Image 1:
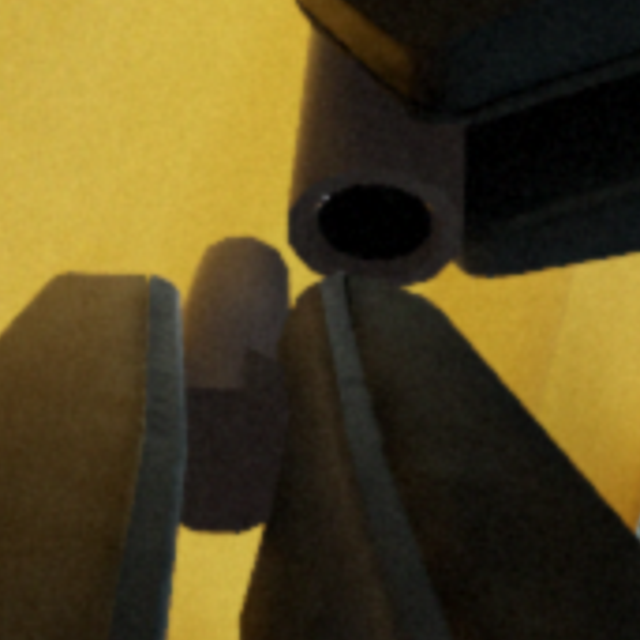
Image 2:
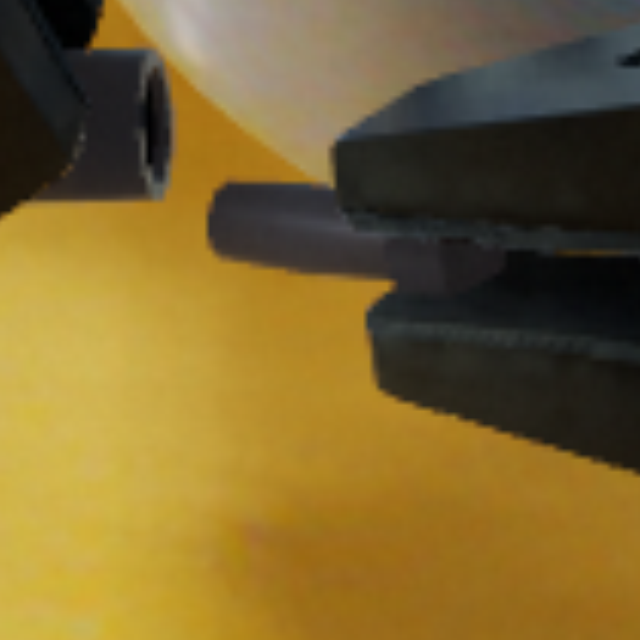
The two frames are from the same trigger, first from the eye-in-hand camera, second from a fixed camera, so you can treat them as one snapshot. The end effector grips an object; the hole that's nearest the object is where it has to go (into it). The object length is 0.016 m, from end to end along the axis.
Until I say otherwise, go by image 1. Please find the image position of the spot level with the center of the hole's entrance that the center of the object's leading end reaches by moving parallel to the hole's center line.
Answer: (250, 225)

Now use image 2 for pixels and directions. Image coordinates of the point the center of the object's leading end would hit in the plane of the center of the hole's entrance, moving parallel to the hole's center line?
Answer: (168, 222)

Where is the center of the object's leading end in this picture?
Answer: (230, 220)

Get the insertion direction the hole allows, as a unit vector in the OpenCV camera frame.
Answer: [-0.96, 0.03, 0.29]

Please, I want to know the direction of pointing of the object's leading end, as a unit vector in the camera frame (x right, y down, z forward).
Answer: [-0.77, -0.08, 0.63]

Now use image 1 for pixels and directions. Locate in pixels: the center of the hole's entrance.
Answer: (373, 232)

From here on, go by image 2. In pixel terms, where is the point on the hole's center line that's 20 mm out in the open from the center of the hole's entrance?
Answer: (515, 113)

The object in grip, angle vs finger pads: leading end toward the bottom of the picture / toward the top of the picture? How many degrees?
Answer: 4 deg up

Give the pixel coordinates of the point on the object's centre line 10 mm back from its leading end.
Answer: (380, 237)

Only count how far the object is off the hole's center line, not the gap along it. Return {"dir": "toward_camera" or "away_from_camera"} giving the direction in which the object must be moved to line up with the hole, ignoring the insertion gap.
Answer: {"dir": "toward_camera"}

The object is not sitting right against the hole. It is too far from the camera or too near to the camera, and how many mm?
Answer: Too far from the camera, by 2.4 mm.

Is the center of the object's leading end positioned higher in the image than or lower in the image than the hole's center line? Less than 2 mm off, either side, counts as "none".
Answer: Lower

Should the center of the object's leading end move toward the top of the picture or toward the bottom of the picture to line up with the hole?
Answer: Up

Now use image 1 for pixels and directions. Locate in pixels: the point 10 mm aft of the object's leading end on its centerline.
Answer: (227, 384)

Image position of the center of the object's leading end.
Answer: (242, 279)

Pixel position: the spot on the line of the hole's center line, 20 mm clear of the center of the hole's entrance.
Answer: (344, 602)

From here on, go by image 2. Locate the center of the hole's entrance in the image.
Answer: (156, 124)

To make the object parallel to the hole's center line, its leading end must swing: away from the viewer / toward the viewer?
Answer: Toward

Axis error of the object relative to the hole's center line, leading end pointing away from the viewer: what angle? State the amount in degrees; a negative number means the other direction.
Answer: 23

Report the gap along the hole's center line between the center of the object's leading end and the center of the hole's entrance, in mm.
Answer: 3.5
